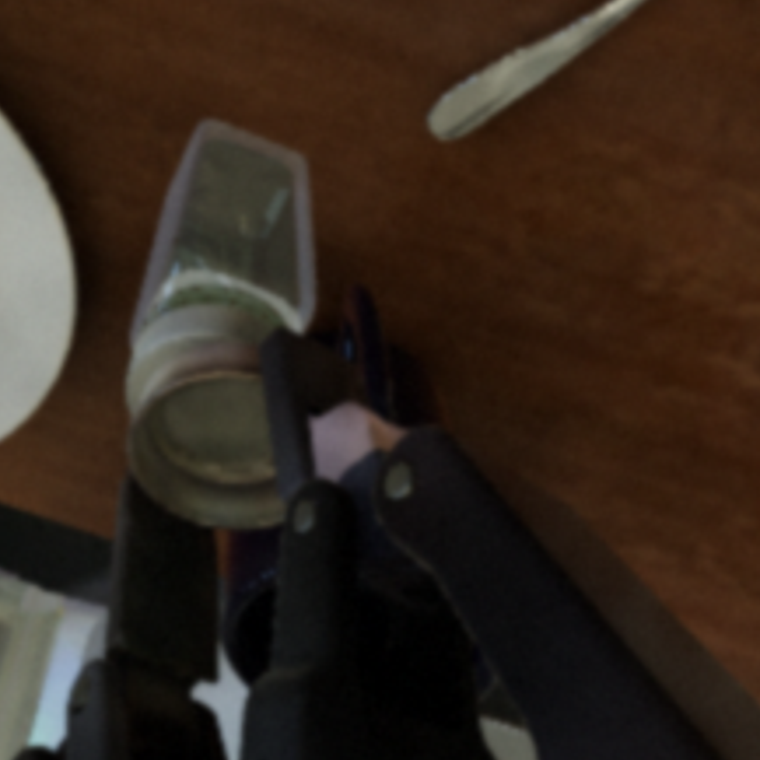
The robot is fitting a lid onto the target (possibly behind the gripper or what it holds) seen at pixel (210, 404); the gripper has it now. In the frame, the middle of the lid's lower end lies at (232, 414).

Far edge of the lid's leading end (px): (225, 481)
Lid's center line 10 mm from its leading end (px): (232, 451)
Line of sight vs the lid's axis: 44.8 degrees
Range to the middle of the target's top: 18.4 cm
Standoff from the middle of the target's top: 6 mm
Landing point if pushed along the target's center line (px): (233, 392)
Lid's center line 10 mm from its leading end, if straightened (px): (229, 452)

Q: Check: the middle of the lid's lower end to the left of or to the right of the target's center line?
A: Right

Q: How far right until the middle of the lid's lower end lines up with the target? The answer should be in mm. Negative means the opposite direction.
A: -5

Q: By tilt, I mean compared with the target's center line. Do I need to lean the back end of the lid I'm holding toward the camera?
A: No.

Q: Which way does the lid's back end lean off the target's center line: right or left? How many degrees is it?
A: Right, 3.3 degrees

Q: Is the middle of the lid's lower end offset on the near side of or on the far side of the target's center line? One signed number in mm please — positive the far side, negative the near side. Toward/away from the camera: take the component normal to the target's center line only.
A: -4
